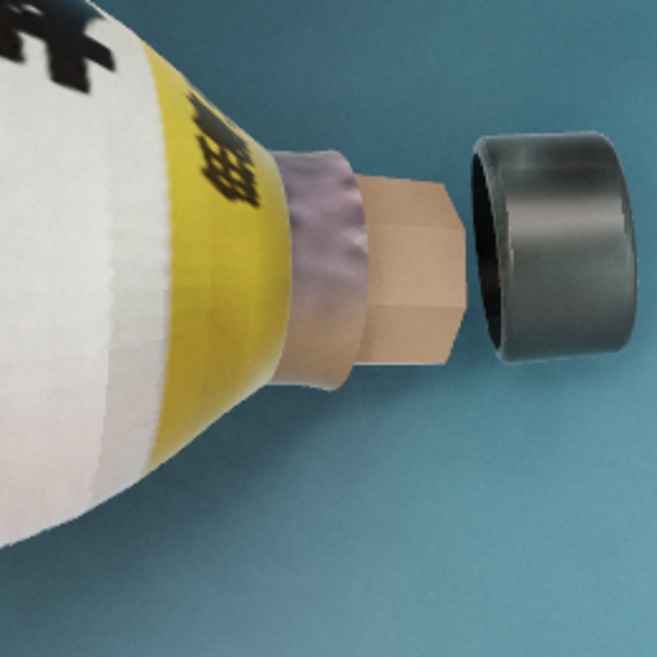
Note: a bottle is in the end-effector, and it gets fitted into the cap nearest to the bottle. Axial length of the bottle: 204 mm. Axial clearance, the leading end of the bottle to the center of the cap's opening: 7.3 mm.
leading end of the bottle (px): (430, 276)
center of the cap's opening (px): (486, 253)
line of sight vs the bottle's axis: 69°
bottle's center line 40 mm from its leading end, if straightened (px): (79, 303)
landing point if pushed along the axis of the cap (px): (487, 272)
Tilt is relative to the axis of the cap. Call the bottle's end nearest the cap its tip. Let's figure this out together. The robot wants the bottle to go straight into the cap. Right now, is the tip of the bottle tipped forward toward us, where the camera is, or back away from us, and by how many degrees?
Back away from us, 18 degrees.
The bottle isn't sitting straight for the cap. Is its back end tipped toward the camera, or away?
Toward
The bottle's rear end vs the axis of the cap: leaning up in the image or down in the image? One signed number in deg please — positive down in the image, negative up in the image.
-7
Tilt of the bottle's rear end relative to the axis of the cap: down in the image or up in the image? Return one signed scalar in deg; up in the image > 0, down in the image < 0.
7
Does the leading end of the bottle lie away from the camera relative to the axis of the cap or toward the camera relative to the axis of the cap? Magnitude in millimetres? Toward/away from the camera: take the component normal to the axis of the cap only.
Hard to tell from this view: somewhere between 8.0 mm toward and 6.0 mm away. A closer look or another angle would help.
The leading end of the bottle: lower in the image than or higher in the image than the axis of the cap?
lower
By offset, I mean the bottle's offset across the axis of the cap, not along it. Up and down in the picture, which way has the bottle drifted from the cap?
Down
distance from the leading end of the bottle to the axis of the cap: 2.6 mm
